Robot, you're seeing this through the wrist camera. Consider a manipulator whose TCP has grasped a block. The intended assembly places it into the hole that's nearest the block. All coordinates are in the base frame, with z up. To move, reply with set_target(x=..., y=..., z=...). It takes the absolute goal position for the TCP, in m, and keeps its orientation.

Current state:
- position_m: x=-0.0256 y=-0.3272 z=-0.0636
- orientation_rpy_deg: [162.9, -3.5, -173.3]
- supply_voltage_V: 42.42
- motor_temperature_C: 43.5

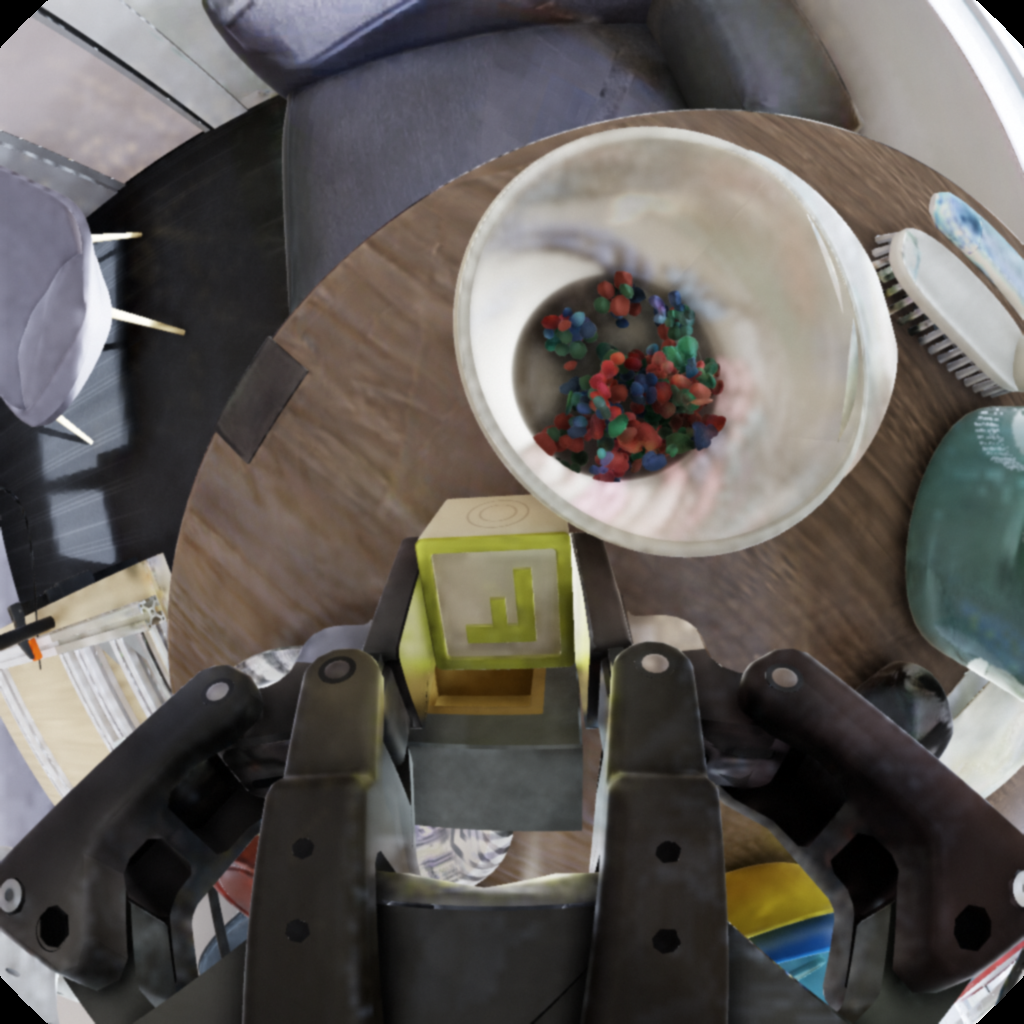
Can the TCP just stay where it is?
set_target(x=-0.0256, y=-0.3272, z=-0.0636)
